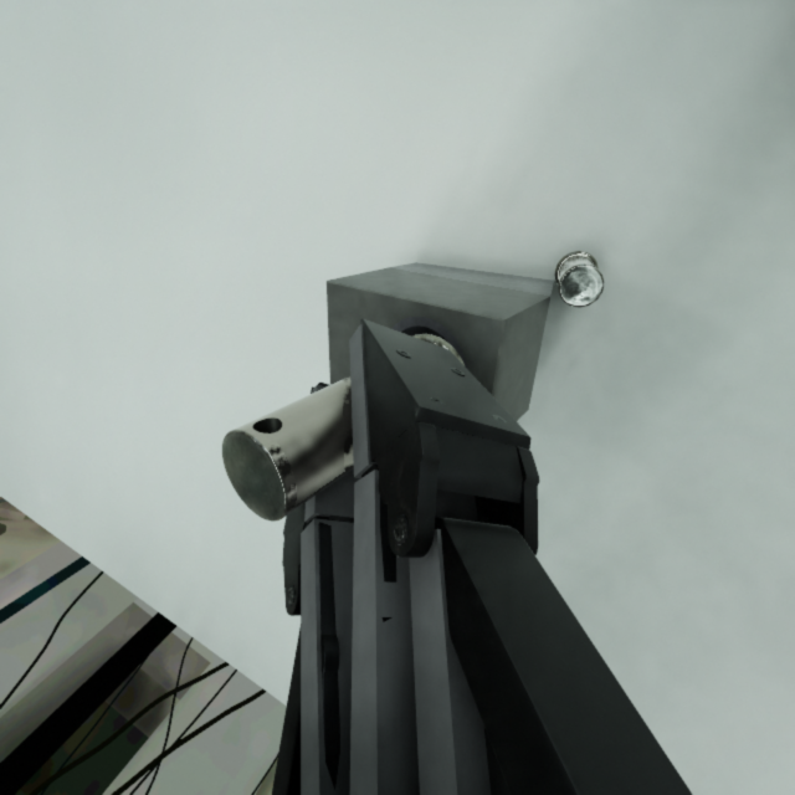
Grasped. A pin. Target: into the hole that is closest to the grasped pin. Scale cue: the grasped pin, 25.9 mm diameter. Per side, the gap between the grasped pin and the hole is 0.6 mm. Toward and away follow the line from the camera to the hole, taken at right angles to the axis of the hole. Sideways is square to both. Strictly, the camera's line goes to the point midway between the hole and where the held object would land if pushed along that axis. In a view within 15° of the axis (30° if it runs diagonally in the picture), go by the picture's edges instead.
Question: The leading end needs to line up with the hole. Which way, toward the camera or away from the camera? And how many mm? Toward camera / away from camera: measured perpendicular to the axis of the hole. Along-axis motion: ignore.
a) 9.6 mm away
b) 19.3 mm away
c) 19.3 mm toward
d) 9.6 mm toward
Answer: a
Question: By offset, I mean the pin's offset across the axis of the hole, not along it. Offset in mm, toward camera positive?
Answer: 9.6 mm
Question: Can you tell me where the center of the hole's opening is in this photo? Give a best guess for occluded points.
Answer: (422, 366)
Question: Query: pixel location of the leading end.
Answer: (431, 374)
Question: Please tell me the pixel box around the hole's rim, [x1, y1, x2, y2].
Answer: [390, 326, 458, 404]
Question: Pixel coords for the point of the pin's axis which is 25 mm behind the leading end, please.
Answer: (379, 404)
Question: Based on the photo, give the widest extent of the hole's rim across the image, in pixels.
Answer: 81
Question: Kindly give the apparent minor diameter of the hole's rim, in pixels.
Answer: 64
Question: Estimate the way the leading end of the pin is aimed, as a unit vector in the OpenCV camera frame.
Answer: [0.60, -0.34, 0.73]
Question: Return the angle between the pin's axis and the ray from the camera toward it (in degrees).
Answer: 38.2
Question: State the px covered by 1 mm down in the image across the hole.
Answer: 3.0
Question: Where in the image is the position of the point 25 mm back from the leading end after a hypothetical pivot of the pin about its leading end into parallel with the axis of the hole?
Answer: (379, 404)
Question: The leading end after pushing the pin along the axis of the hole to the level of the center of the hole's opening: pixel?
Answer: (449, 364)
